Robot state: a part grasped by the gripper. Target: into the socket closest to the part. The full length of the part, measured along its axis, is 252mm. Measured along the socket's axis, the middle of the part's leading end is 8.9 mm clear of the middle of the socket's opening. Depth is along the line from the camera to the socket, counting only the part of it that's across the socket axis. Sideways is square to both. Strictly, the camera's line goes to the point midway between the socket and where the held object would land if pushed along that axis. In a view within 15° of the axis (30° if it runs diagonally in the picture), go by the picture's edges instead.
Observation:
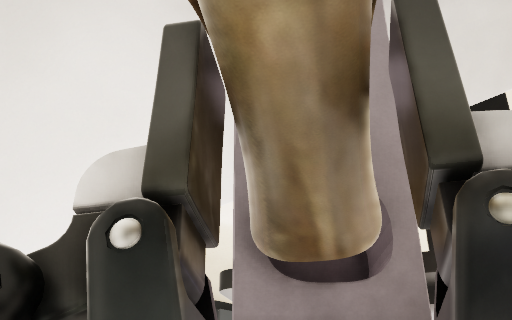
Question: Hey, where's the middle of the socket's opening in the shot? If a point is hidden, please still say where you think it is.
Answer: (327, 230)

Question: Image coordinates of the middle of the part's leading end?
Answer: (315, 218)

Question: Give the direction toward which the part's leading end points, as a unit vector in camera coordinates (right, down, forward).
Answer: [0.15, 0.59, 0.79]

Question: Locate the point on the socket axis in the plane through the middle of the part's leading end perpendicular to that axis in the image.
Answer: (332, 219)

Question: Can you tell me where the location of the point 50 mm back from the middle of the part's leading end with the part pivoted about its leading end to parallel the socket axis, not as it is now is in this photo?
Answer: (346, 117)

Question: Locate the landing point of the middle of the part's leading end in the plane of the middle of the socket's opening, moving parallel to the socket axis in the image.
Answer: (311, 229)

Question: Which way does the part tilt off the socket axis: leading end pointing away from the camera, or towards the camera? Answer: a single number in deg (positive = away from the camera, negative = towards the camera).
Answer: -6

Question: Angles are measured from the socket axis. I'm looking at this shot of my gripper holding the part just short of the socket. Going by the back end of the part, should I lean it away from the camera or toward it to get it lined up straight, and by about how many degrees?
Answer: Toward the camera, 6°

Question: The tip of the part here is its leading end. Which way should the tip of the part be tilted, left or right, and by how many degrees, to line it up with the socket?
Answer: Left, 12 degrees

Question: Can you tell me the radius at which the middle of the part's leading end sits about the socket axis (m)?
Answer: 0.0045 m
